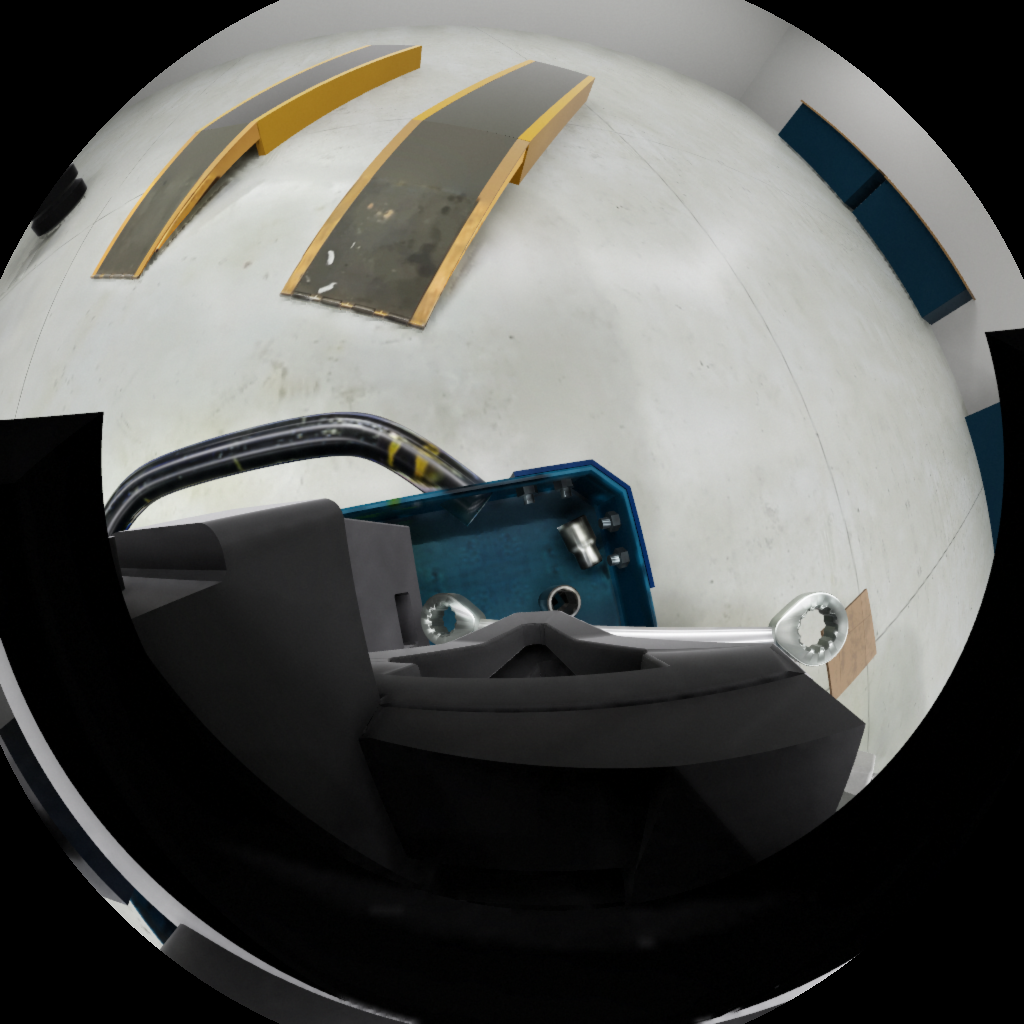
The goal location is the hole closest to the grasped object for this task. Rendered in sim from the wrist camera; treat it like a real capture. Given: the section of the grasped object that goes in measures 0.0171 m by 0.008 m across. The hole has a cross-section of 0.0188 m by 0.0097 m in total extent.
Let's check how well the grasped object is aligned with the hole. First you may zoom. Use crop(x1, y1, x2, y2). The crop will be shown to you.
crop(340, 550, 480, 690)
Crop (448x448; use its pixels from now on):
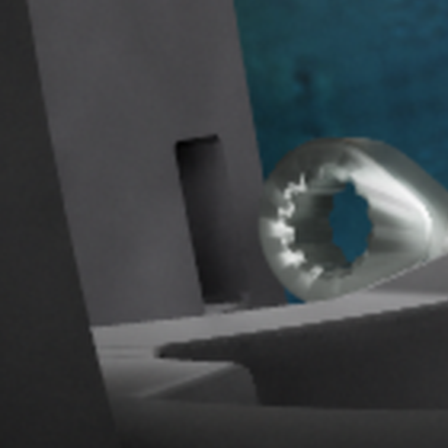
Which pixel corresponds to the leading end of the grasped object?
(278, 214)
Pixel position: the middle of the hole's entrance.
(213, 223)
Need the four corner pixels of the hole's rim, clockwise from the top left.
(173, 141), (220, 133), (252, 299), (206, 318)
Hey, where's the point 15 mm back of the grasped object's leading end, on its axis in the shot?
(402, 228)
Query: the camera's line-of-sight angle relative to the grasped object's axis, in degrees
54°
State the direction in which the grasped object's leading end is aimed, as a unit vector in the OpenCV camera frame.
[-0.92, 0.04, 0.40]
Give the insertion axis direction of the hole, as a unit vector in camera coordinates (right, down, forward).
[-0.94, 0.22, 0.25]
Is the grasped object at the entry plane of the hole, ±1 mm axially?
no
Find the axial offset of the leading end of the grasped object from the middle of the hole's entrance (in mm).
8.4 mm
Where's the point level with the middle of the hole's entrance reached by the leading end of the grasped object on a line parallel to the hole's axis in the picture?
(211, 222)
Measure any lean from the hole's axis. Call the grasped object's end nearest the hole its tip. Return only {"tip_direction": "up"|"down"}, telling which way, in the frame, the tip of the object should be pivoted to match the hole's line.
{"tip_direction": "down"}
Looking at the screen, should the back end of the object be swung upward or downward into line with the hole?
upward
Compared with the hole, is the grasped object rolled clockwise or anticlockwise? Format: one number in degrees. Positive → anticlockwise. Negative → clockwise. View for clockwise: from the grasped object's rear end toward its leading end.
-8
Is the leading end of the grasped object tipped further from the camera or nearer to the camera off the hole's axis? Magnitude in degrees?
further, 7°
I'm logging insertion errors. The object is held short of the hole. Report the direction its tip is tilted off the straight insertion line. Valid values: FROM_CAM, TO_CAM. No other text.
FROM_CAM
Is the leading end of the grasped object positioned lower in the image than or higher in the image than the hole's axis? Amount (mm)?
higher, 0.2 mm
